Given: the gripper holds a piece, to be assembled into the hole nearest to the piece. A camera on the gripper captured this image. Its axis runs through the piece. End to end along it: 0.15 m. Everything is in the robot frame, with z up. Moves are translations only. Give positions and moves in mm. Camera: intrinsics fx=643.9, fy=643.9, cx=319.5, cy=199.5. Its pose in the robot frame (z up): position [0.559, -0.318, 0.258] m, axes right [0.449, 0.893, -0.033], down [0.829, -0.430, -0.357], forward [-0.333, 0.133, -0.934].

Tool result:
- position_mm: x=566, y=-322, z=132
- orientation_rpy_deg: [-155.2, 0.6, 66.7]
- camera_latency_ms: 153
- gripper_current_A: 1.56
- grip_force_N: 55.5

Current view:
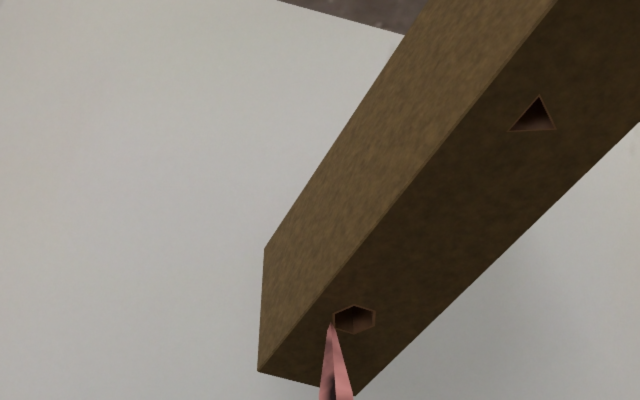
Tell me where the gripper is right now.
x=566, y=-322, z=132
